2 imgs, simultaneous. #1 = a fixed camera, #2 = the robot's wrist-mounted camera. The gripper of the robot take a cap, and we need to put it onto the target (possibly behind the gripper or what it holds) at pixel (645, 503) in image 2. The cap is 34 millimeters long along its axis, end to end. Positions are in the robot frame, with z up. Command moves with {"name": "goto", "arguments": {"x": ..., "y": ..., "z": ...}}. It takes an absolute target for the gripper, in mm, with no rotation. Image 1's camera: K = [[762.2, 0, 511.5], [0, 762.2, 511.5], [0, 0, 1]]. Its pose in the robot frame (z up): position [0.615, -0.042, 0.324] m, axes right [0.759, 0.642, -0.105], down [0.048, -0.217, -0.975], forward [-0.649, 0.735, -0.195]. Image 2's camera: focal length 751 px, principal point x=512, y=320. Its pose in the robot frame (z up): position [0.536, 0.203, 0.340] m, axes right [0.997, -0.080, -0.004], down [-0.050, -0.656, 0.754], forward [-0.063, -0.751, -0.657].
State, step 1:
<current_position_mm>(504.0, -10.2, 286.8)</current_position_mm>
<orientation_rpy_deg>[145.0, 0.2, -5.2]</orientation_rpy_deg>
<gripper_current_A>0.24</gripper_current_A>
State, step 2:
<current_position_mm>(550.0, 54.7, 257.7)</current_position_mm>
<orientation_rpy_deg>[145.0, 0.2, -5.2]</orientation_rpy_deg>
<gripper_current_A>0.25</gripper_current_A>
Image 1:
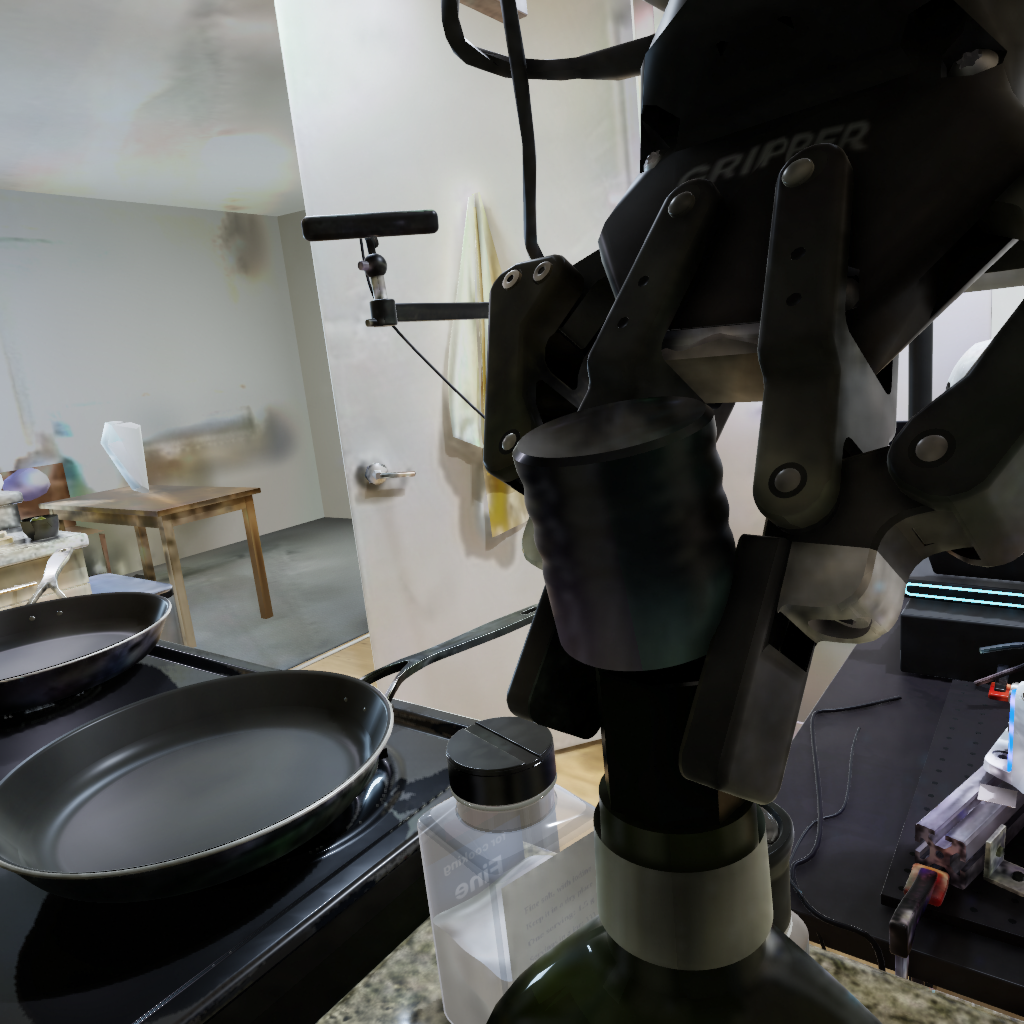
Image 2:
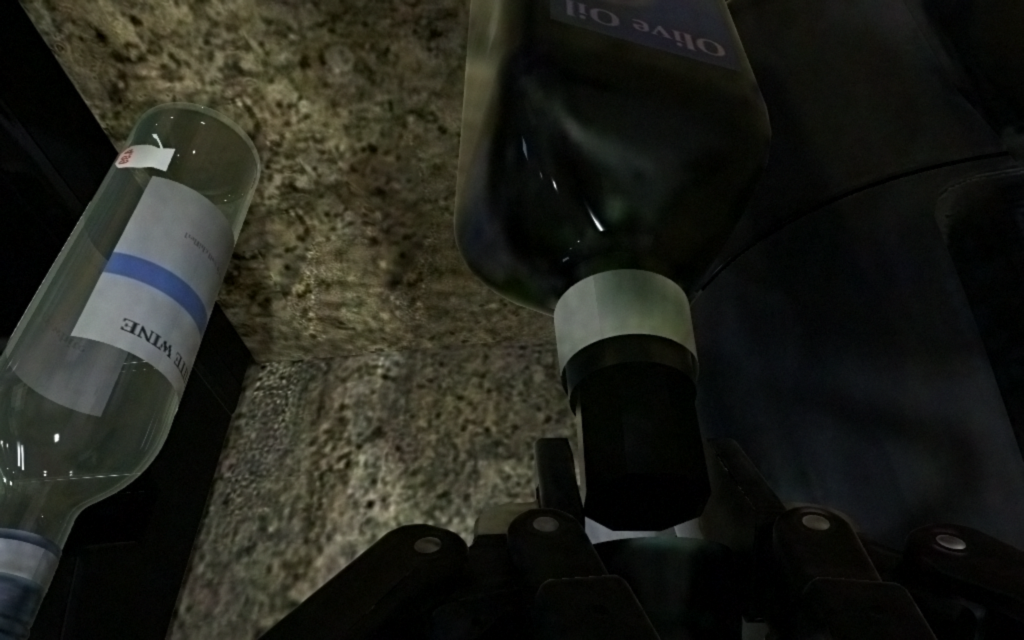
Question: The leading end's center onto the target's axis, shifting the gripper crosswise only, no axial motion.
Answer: {"name": "goto", "arguments": {"x": 549.9, "y": 59.3, "z": 257.7}}

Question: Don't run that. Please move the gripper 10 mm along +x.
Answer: {"name": "goto", "arguments": {"x": 560.0, "y": 54.7, "z": 257.7}}

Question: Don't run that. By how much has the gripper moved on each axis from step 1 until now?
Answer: (46.0, 64.9, -29.1)
